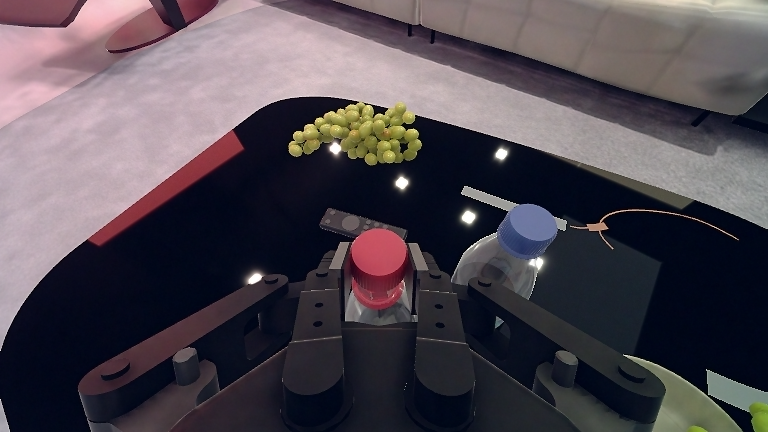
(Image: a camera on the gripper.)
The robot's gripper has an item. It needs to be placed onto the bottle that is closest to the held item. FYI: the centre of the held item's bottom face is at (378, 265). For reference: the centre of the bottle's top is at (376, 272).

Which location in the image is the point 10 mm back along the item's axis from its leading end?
(378, 256)
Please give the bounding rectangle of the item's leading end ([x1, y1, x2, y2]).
[350, 242, 406, 292]
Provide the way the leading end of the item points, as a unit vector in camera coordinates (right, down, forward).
[-0.02, 0.61, 0.79]
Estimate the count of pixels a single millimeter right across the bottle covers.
1.8
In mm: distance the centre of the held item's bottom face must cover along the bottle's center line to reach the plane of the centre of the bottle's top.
6.6 mm
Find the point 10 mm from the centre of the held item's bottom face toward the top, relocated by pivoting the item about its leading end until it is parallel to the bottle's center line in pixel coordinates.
(377, 257)
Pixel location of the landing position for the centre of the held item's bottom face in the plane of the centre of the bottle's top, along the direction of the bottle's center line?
(379, 270)
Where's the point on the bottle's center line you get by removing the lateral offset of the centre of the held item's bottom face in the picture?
(375, 267)
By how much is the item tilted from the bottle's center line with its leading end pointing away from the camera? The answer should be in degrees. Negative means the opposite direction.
-3
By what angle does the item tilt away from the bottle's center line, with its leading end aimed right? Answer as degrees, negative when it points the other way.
-5
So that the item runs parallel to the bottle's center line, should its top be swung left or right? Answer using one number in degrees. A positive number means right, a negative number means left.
-5
